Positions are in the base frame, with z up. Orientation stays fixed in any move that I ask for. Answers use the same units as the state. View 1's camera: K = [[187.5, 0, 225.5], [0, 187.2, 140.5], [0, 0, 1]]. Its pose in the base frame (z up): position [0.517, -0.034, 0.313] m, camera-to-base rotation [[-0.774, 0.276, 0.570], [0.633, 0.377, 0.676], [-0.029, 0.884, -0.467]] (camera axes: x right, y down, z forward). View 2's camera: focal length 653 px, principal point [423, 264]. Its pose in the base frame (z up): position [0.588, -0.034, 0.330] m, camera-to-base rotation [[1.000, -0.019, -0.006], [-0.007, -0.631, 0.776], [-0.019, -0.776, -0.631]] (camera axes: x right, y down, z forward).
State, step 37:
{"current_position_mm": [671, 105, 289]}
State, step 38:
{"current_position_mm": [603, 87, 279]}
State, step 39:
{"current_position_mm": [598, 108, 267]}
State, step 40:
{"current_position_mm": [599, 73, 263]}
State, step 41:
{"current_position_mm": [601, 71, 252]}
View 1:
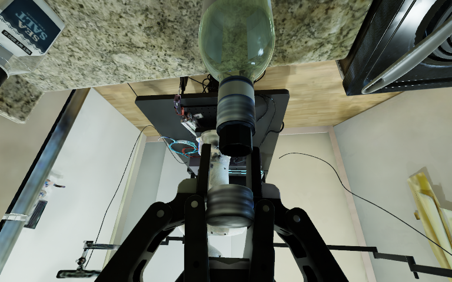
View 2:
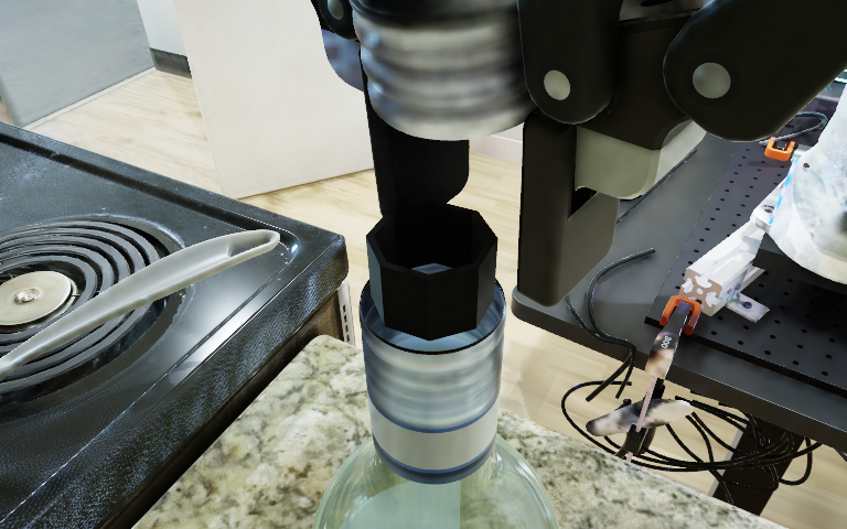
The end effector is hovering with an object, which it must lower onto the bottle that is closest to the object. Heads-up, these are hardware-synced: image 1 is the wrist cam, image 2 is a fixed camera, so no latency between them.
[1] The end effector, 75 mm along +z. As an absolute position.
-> [601, 71, 327]
